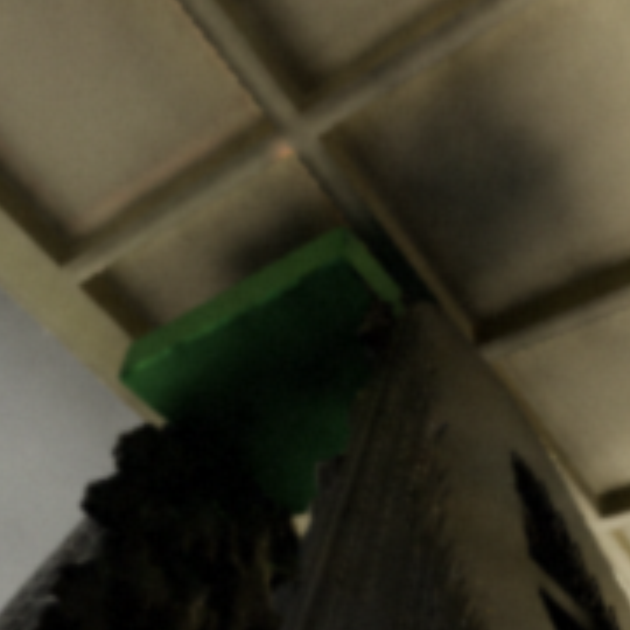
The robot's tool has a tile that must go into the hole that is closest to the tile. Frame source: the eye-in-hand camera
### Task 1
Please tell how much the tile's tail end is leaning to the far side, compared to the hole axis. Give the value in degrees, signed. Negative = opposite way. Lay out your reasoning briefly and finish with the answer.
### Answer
Leading end at (310, 375)
10 mm back along its center line: (302, 455)
If it were straight, that would be at (300, 453)
The difference has a component of 1.1 px to the far side
At about 7.42 px/mm, that's 1.1 / 7.42 = 0.1 mm
Its tail end leans asin(0.1 / 10) = 1° that way, so its leading end points to the near side
Answer: 1
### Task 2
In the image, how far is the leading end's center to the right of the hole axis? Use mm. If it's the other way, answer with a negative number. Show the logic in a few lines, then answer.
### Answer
Leading end at (310, 375), hole at (261, 320)
Gap along the axis ≈ 4.9 mm
Pushed straight in, it lands at (314, 341)
Its miss has a component of 55.7 px right
Scale that way ≈ 9.93 px/mm
Offset = 55.7 / 9.93 = 5.6 mm
Answer: 5.6
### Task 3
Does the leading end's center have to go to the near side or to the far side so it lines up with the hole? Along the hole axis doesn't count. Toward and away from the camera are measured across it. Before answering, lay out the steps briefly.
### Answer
Leading end at (310, 375), hole at (261, 320)
Gap along the axis ≈ 4.9 mm
Pushed straight in, it lands at (314, 341)
Its miss has a component of 12.2 px to the far side
Scale that way ≈ 7.41 px/mm
Offset = 12.2 / 7.41 = 1.6 mm
Answer: near side
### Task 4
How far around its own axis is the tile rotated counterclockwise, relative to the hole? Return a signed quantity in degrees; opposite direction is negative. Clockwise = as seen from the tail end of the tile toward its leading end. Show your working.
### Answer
Across its leading end, its midline runs from (210, 421) to (428, 320)
Matched to the hole, that would run from (208, 419) to (430, 323)
So it's rolled about 1° counterclockwise
Answer: 1
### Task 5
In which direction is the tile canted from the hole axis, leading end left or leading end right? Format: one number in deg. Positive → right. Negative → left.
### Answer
-1
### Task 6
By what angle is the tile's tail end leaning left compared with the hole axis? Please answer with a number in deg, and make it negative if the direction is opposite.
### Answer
-1
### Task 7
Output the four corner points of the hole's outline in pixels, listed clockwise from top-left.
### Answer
(74, 283), (293, 150), (455, 358), (237, 444)
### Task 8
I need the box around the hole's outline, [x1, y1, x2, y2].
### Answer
[74, 150, 455, 444]
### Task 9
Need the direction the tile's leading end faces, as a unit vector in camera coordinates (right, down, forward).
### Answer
[0.16, -0.66, 0.73]
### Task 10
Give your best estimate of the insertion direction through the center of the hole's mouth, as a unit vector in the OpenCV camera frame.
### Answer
[0.18, -0.64, 0.74]
